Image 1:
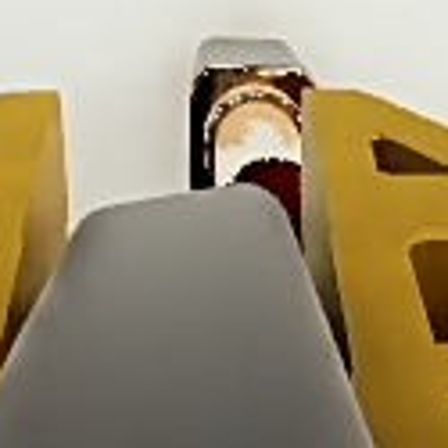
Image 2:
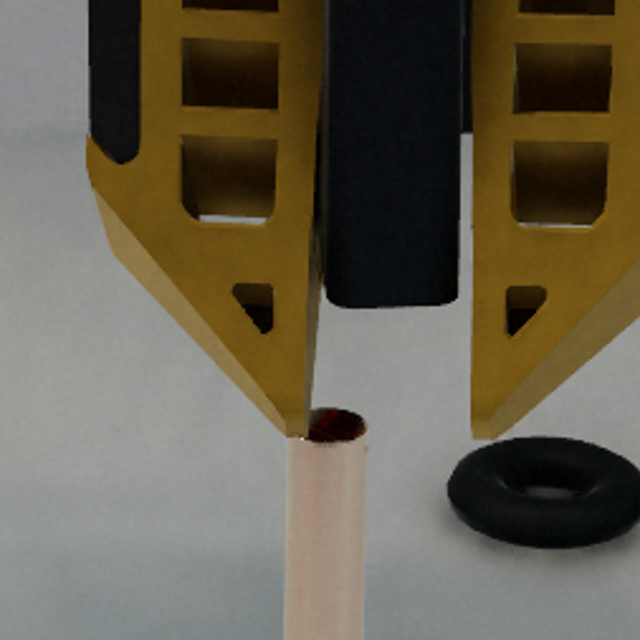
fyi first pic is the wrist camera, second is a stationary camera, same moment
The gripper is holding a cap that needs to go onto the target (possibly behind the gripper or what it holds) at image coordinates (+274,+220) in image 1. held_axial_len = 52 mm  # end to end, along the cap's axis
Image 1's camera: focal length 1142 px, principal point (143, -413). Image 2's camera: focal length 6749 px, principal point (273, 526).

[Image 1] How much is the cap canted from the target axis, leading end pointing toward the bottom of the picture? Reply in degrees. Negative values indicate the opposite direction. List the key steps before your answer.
Leading end at (190, 323)
10 mm back along its center line: (188, 373)
If it were straight, that would be at (187, 379)
The difference has a component of 6.4 px toward the top of the picture
At about 20.88 px/mm, that's 6.4 / 20.88 = 0.3 mm
Its back end leans asin(0.3 / 10) = 2° that way, so its leading end points toward the bottom of the picture
Final answer: 2
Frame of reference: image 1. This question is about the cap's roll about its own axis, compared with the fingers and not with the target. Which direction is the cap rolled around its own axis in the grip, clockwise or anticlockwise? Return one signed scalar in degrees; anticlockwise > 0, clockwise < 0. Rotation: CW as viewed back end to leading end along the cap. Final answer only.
9
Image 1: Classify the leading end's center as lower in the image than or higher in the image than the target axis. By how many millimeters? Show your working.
Leading end at (190, 323), target at (274, 220)
Gap along the axis ≈ 17.6 mm
Pushed straight on, it lands at (194, 252)
Its miss has a component of 33.5 px toward the bottom of the picture
Scale that way ≈ 14.28 px/mm
Offset = 33.5 / 14.28 = 2.3 mm
Final answer: Lower, 2.3 mm
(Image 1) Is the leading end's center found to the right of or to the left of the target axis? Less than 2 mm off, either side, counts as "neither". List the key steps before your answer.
Leading end at (190, 323), target at (274, 220)
Gap along the axis ≈ 17.6 mm
Pushed straight on, it lands at (194, 252)
Its miss has a component of 80.9 px to the left
Scale that way ≈ 12.73 px/mm
Offset = 80.9 / 12.73 = 6.4 mm
Final answer: Left
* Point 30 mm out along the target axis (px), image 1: (303, 347)
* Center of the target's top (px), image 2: (328, 425)
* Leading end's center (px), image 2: (388, 277)
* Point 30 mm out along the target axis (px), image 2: (332, 182)
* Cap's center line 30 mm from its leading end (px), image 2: (391, 33)
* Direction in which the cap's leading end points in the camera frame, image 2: [0.00, 0.87, 0.48]
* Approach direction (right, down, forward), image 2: [-0.01, 0.89, 0.46]
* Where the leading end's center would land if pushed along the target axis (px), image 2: (385, 418)
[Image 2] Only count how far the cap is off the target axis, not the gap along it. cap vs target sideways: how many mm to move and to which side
6.5 mm, left
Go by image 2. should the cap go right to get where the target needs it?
no
